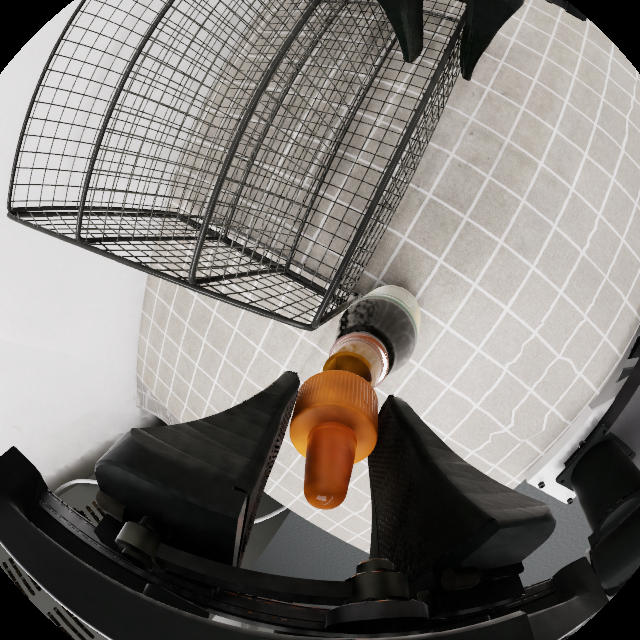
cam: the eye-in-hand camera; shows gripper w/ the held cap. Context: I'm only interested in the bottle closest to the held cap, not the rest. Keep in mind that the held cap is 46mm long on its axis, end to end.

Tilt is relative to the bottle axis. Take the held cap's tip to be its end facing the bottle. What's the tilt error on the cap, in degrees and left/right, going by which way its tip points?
14° left

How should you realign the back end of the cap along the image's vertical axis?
Tilt it up

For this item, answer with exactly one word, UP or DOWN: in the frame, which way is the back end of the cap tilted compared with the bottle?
DOWN

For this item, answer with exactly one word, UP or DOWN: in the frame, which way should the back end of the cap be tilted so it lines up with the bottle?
UP

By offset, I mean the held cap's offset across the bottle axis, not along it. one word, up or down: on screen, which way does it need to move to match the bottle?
up

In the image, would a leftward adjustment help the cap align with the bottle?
Yes

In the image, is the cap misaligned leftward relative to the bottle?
No
